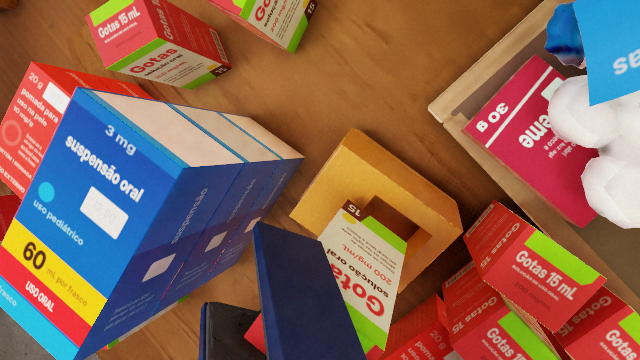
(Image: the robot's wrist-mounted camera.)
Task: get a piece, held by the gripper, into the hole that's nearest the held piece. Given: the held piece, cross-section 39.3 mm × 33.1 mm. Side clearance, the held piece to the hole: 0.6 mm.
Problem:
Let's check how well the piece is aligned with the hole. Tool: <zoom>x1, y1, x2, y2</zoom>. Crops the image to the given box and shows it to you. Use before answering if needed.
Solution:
<zoom>270, 130, 460, 320</zoom>
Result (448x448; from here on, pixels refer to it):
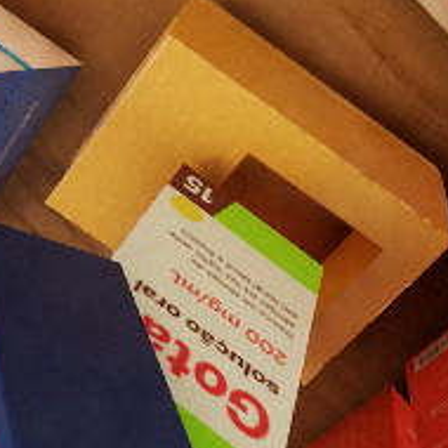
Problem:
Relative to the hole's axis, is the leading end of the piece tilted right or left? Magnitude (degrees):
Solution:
right, 5 degrees
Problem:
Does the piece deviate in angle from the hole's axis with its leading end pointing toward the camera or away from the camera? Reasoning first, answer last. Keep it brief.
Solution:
Leading end at [212, 264]
30 mm back along its center line: [183, 323]
If it were straight, that would be at [193, 341]
The difference has a component of 14.2 px toward the camera
At about 4.07 px/mm, that's 14.2 / 4.07 = 3.5 mm
Its back end leans asin(3.5 / 30) = 7° that way, so its leading end points away from the camera
So: away
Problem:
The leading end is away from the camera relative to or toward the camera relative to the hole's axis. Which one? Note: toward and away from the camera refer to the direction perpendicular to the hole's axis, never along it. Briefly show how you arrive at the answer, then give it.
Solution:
Leading end at [212, 264], hole at [273, 248]
Gap along the axis ≈ 15.9 mm
Pushed straight in, it lands at [220, 231]
Its miss has a component of 6.2 px toward the camera
Scale that way ≈ 3.51 px/mm
Offset = 6.2 / 3.51 = 1.8 mm
So: toward
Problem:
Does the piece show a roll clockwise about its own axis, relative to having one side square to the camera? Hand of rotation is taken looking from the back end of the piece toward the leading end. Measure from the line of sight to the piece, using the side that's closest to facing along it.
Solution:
yes
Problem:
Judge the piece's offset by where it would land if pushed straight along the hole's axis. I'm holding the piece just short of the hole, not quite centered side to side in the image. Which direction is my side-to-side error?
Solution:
Leftward.
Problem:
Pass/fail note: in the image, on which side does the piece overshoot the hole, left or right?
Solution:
Left
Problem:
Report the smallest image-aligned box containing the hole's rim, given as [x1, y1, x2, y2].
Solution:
[167, 152, 384, 338]
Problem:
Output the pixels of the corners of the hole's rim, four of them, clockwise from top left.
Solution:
[248, 152], [384, 249], [295, 338], [167, 247]
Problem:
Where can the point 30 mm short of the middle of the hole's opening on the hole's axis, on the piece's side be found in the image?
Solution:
[263, 318]
